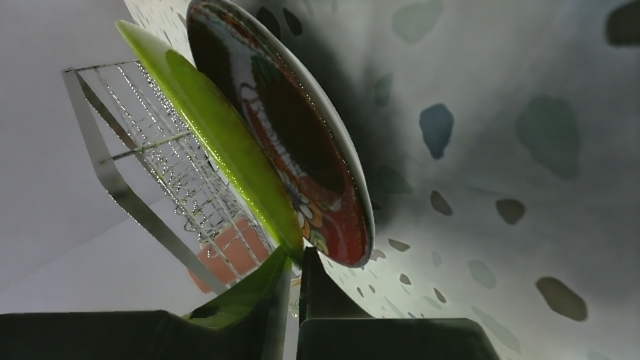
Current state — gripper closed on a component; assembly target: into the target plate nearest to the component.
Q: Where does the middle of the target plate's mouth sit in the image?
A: x=269, y=155

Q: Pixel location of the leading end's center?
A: x=245, y=144

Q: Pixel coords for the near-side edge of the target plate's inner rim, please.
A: x=325, y=131

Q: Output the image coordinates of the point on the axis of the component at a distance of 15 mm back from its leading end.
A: x=223, y=158

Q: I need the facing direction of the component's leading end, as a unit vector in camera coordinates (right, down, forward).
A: [0.77, -0.58, 0.26]

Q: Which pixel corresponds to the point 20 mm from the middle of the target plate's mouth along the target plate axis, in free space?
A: x=238, y=173

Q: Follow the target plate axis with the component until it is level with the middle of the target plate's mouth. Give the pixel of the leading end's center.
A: x=254, y=139

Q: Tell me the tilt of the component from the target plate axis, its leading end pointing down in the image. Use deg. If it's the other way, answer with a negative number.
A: -3

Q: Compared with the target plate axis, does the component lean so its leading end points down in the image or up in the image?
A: Up

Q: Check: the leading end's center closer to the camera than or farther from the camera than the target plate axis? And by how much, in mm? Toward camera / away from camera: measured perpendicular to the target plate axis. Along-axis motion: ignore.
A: Farther, 8.2 mm

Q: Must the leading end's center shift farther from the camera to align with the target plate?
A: No

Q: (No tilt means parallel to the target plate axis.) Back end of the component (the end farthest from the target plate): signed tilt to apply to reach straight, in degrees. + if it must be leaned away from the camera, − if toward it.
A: -5°

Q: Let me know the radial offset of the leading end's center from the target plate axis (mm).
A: 14.7 mm
